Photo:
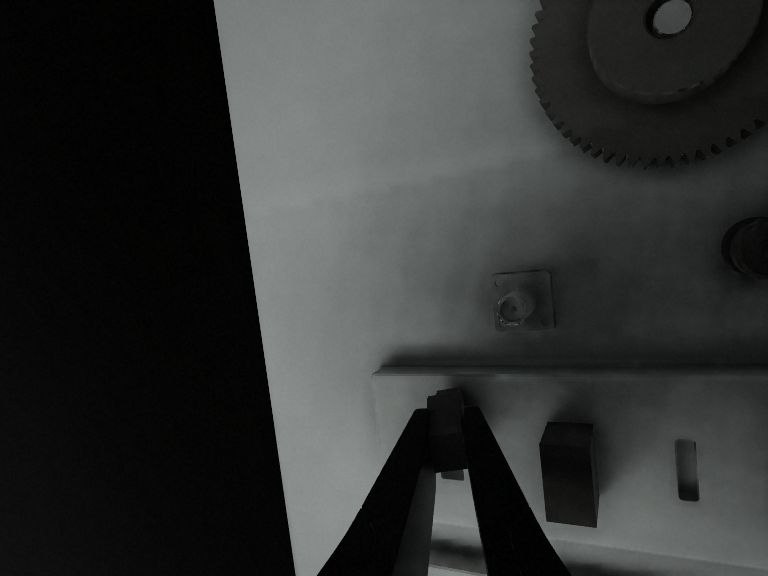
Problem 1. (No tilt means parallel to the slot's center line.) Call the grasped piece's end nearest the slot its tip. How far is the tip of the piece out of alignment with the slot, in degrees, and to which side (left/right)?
14 degrees, left
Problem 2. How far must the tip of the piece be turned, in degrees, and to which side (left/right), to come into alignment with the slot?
14 degrees, right
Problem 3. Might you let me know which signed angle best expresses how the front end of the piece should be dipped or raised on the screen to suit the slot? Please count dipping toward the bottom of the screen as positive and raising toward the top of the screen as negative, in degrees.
-3°
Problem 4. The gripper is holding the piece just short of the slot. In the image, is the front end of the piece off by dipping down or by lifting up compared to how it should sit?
down
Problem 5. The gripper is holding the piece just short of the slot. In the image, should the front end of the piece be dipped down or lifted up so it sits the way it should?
up
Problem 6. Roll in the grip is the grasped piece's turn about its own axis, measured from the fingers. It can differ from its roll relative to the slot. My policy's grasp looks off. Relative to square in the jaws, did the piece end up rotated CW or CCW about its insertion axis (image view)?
CCW
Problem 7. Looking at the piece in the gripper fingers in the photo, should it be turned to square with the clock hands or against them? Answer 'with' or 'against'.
with
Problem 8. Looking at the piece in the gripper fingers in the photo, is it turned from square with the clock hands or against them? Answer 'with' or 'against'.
against
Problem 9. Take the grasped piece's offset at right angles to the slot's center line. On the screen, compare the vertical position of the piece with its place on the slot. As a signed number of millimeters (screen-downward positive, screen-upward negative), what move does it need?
+12.0 mm
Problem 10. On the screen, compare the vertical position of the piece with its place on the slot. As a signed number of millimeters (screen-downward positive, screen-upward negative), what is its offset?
-12.0 mm
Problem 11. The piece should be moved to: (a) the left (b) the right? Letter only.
a
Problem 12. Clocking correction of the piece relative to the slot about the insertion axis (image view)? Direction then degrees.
CW 6 deg
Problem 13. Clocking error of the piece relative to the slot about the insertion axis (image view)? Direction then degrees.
CCW 6 deg
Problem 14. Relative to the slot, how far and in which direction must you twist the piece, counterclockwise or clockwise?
Twist it 6° clockwise.
